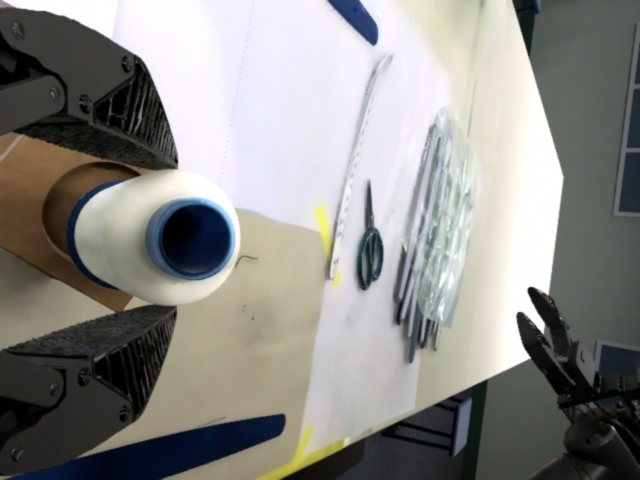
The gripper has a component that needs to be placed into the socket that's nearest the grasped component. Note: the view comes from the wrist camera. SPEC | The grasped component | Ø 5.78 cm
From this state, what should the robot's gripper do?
Tilt the component's back end 3 degrees left and 13 degrees down in the image, pivoting on its leading end. Shift the component 7 mm left and 6 mm up in the image. Then slide it straight in.
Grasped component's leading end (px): (126, 235)
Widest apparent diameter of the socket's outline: 119 px
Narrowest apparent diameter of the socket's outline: 108 px
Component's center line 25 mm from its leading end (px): (137, 235)
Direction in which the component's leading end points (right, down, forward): [-0.54, -0.01, 0.84]
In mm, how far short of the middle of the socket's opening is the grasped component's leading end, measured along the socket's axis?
Unclear when looking along the axis: roughly 13 to 45 mm. A side view would settle it.
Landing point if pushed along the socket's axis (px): (119, 225)
